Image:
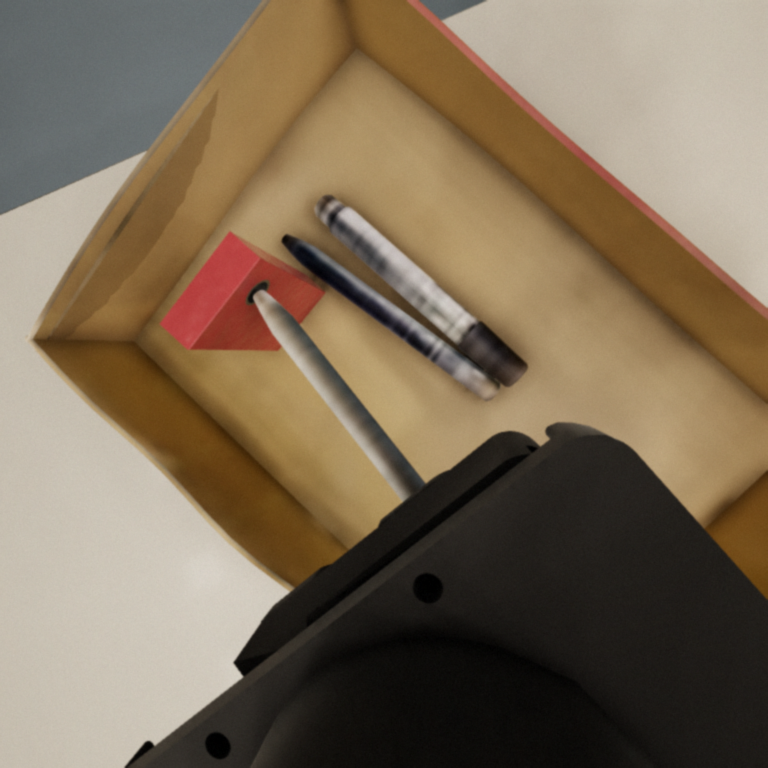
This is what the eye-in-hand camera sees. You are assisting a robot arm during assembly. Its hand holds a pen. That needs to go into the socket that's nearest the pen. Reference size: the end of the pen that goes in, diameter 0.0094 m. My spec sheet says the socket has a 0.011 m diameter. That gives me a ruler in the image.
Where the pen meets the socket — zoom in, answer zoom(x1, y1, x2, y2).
zoom(220, 260, 320, 360)
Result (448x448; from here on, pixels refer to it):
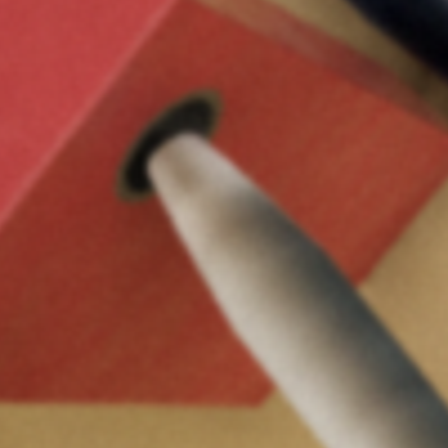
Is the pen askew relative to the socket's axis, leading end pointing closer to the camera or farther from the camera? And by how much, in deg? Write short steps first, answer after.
If it were straight, the pen would be seen about 67° from end-on
It's seen about 60° from end-on
Its tail end leans 67 - 60 = 7° closer to the camera, so its leading end points farther from the camera
=> 7 degrees farther
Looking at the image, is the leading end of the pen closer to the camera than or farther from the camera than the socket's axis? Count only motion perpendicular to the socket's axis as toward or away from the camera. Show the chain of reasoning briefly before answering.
Leading end at [174, 156], socket at [169, 146]
Gap along the axis ≈ 2.5 mm
Pushed straight in, it lands at [154, 138]
Its miss has a component of 16.4 px closer to the camera
Scale that way ≈ 4.55 px/mm
Offset = 16.4 / 4.55 = 3.6 mm
=> closer
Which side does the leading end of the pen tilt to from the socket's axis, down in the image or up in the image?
up
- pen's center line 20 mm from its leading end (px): [301, 317]
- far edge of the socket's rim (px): [187, 162]
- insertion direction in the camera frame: [-0.74, -0.67, 0.05]
